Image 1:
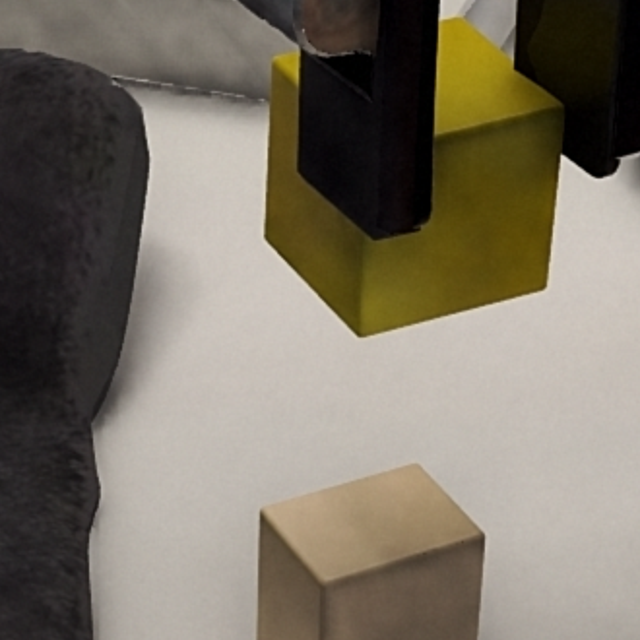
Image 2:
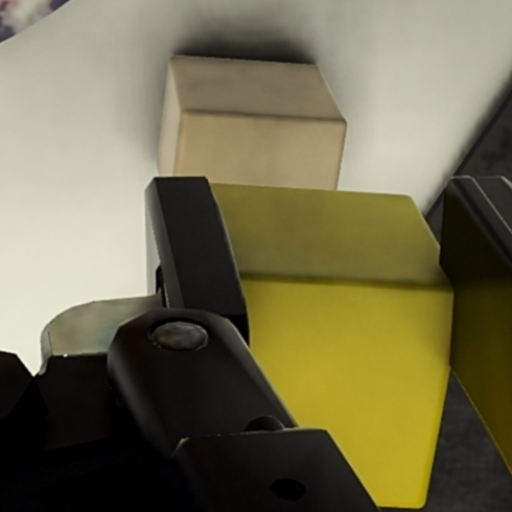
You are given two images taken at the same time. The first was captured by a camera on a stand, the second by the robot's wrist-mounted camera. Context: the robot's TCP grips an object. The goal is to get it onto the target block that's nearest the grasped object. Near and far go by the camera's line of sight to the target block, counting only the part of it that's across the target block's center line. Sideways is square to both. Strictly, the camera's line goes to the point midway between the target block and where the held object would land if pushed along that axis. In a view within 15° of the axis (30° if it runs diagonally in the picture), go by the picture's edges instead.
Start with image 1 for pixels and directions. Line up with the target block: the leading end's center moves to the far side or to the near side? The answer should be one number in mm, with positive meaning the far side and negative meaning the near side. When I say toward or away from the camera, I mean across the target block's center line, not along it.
0.3
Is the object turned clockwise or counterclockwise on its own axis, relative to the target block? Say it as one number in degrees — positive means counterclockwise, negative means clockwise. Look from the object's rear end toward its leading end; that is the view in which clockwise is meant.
0
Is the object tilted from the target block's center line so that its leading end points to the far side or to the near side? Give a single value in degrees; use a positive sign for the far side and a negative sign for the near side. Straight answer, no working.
1
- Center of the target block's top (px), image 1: x=372, y=519
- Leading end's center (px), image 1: x=404, y=266
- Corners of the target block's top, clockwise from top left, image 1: x=255, y=505, x=417, y=458, x=490, y=533, x=323, y=583
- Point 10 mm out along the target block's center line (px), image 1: x=372, y=462
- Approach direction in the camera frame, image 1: [-0.01, 0.81, 0.59]
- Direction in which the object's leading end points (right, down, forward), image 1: [-0.03, 0.80, 0.60]
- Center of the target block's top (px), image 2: x=256, y=179
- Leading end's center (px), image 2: x=285, y=287
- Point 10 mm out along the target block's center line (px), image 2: x=267, y=204
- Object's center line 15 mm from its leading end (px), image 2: x=306, y=340
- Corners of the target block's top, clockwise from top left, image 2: x=180, y=109, x=350, y=121, x=330, y=246, x=165, y=235
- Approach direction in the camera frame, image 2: [-0.03, -0.33, 0.94]
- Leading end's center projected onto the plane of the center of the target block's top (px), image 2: x=238, y=165
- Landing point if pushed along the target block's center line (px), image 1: x=399, y=521
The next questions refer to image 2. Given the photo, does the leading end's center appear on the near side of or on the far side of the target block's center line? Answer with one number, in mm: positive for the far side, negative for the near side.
-3.4
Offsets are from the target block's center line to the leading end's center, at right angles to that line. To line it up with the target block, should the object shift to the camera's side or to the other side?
the other side
